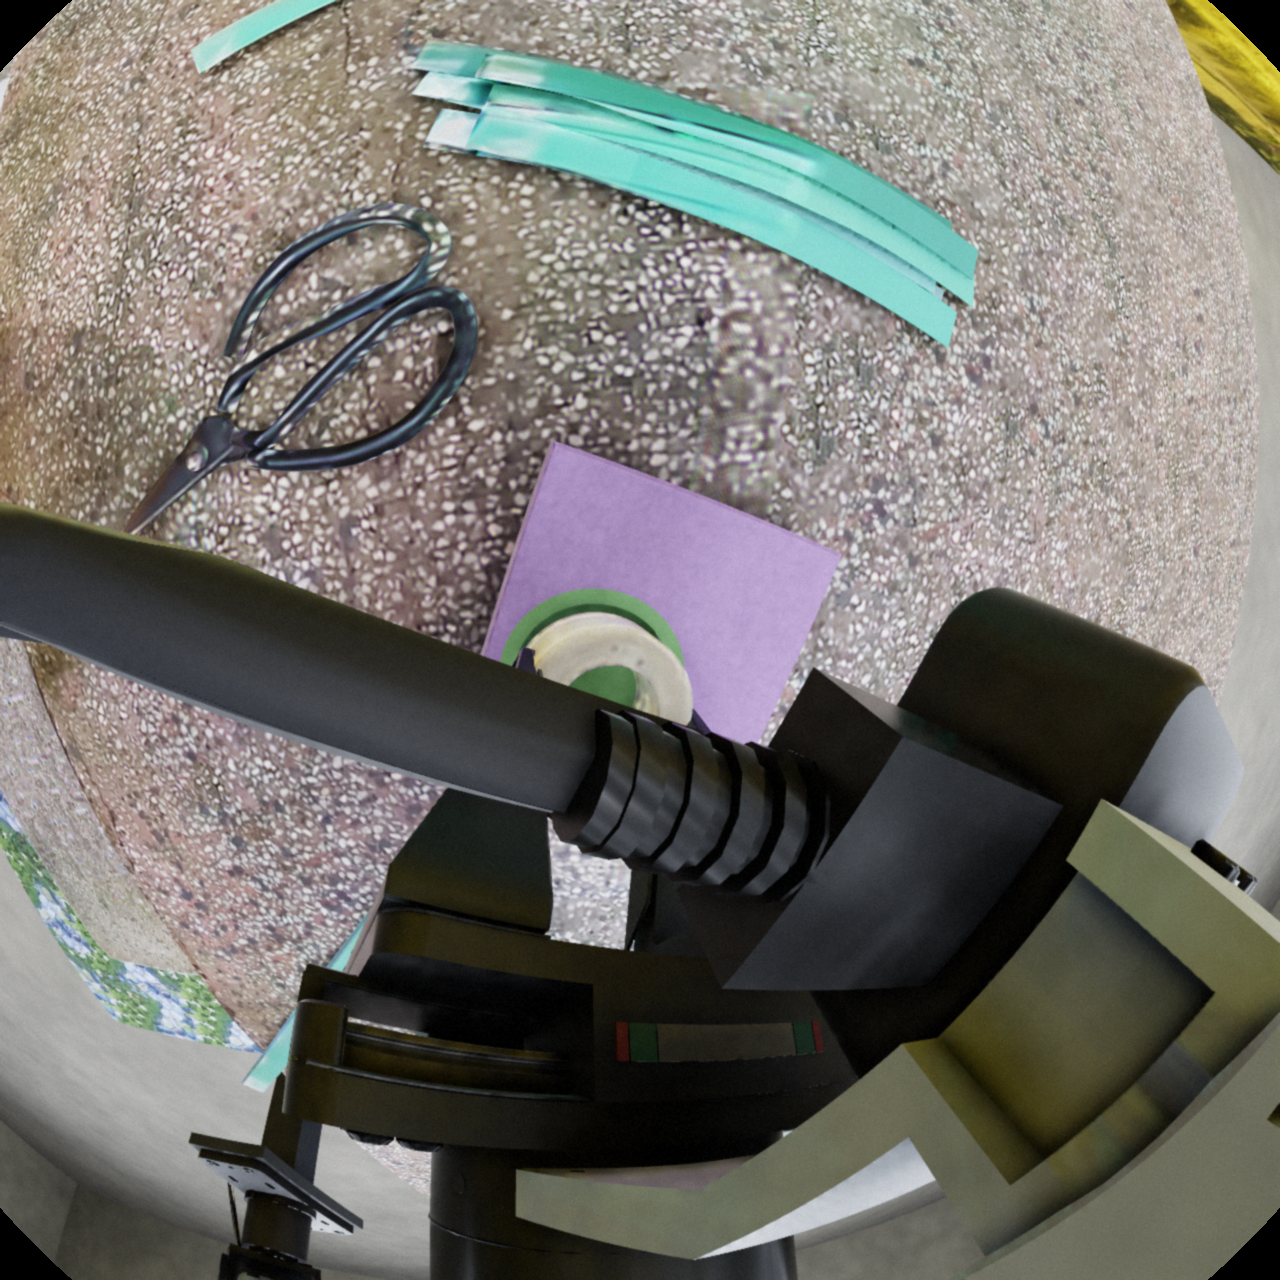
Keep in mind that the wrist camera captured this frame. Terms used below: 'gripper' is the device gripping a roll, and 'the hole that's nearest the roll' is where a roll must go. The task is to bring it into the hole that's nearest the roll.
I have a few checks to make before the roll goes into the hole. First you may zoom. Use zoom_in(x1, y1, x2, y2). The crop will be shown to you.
zoom_in(460, 600, 750, 890)
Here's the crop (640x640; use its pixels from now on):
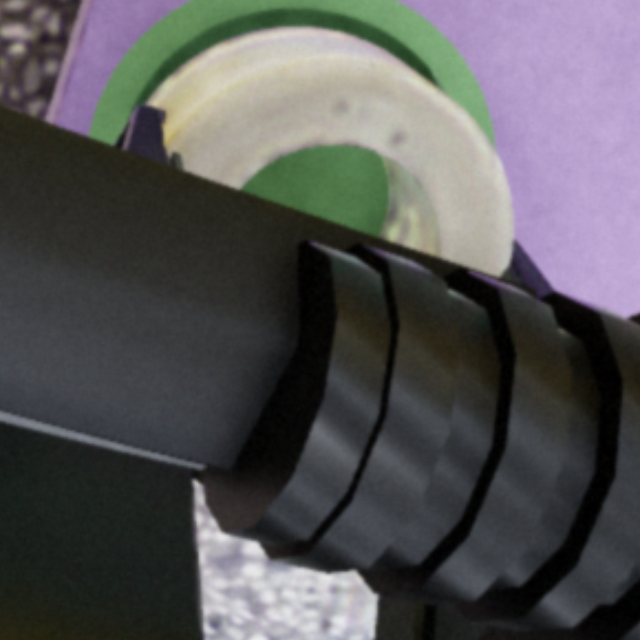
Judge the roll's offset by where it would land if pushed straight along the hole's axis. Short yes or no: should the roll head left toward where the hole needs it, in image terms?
No
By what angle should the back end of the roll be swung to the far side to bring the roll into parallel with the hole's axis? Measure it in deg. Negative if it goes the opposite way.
2
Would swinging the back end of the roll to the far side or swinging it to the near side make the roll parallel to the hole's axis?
far side
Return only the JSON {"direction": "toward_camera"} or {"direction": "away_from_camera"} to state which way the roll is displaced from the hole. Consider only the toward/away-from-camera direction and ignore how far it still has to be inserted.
{"direction": "toward_camera"}
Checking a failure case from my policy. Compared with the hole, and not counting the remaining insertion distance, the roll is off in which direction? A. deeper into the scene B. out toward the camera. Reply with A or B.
B
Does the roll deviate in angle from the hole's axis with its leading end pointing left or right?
left
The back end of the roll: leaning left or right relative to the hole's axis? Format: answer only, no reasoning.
right
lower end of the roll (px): [290, 200]
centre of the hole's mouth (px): [293, 175]
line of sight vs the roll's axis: 24°
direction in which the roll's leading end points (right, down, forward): [-0.30, -0.25, 0.92]
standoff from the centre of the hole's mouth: 14 mm
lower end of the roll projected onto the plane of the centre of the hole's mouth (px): [278, 156]
